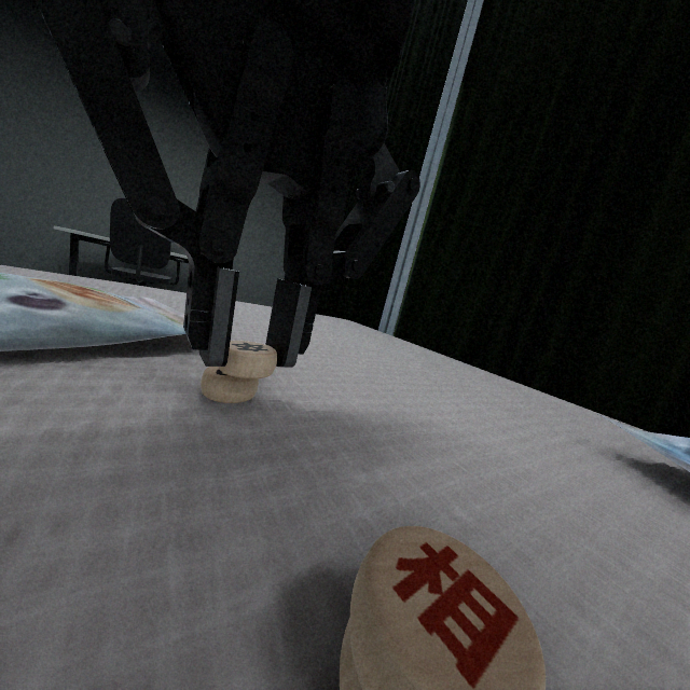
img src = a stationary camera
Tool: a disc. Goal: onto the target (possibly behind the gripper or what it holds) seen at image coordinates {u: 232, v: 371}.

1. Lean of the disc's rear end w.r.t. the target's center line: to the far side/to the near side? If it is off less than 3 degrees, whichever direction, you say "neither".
neither
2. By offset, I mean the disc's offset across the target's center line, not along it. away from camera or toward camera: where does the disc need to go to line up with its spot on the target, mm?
away from camera, 7.2 mm
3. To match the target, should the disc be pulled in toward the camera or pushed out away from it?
Pushed out
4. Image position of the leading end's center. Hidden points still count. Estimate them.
[246, 370]
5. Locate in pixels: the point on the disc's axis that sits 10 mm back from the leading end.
[249, 348]
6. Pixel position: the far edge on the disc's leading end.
[247, 362]
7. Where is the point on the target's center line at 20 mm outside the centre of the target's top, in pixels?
[239, 329]
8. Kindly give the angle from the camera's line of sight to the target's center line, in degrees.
70
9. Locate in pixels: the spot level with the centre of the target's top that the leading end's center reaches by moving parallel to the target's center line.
[244, 378]
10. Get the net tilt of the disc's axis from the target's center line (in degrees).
1
